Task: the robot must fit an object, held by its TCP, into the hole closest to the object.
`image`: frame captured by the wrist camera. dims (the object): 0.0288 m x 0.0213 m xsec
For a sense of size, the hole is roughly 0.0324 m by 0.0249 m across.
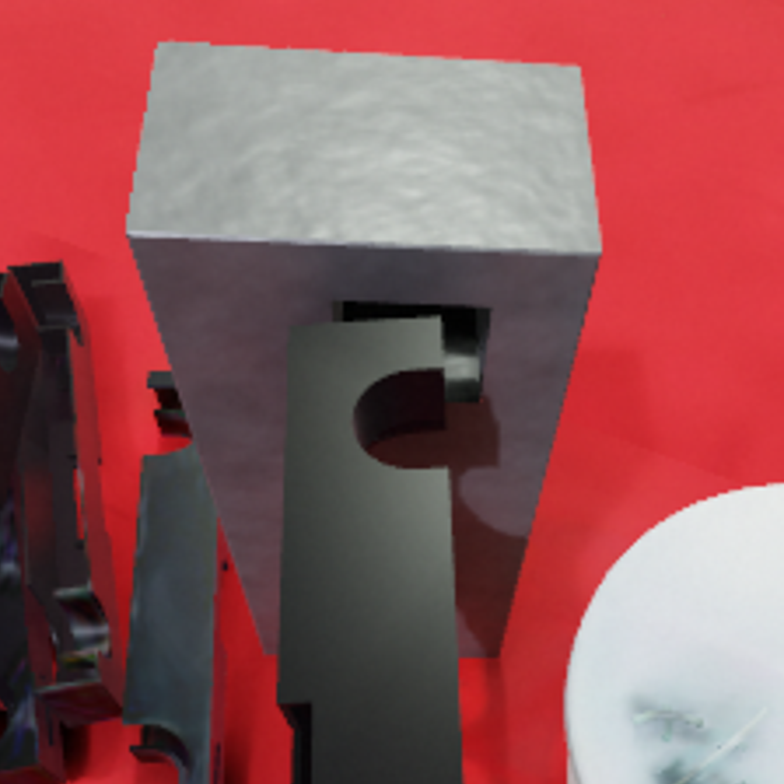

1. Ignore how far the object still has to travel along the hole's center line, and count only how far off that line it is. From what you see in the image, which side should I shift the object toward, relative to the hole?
The right

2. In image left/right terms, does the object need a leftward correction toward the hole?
No

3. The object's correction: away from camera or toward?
Away from the camera.

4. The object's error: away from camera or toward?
Toward the camera.

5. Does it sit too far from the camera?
No.

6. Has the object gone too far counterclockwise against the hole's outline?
Yes

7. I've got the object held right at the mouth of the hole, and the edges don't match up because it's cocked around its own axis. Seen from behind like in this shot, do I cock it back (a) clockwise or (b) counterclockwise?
a
